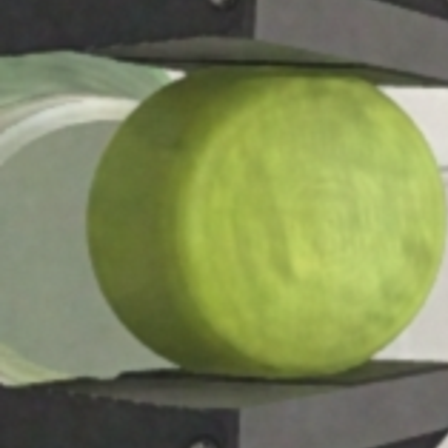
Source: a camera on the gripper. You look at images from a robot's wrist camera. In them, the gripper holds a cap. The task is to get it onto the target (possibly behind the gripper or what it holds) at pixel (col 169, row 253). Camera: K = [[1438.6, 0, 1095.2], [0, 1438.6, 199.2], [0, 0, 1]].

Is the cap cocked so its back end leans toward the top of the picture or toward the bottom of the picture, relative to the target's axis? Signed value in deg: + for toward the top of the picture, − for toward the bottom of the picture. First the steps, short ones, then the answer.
Leading end at (247, 221)
10 mm back along its center line: (317, 221)
If it were straight, that would be at (308, 224)
The difference has a component of 3.4 px toward the top of the picture
At about 10.46 px/mm, that's 3.4 / 10.46 = 0.3 mm
Its back end leans asin(0.3 / 10) = 2° that way, so its leading end points toward the bottom of the picture
Final answer: 2
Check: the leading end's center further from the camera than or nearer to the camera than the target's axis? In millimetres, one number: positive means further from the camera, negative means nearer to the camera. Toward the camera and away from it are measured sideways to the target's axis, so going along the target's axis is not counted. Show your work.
Leading end at (247, 221), target at (169, 253)
Gap along the axis ≈ 4.0 mm
Pushed straight on, it lands at (224, 219)
Its miss has a component of 51.6 px further from the camera
Scale that way ≈ 10.47 px/mm
Offset = 51.6 / 10.47 = 4.9 mm
Final answer: 4.9
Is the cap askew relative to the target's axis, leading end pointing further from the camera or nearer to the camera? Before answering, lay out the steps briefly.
If it were straight, the cap would be seen about 30° from end-on
It's seen about 35° from end-on
Its back end leans 35 - 30 = 5° further from the camera, so its leading end points nearer to the camera
Final answer: nearer
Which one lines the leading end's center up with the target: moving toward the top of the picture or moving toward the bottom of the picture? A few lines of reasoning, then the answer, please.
Leading end at (247, 221), target at (169, 253)
Gap along the axis ≈ 4.0 mm
Pushed straight on, it lands at (224, 219)
Its miss has a component of 37.4 px toward the top of the picture
Scale that way ≈ 10.16 px/mm
Offset = 37.4 / 10.16 = 3.7 mm
Final answer: down
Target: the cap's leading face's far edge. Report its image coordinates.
(381, 232)
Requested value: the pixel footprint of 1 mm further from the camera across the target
10.8
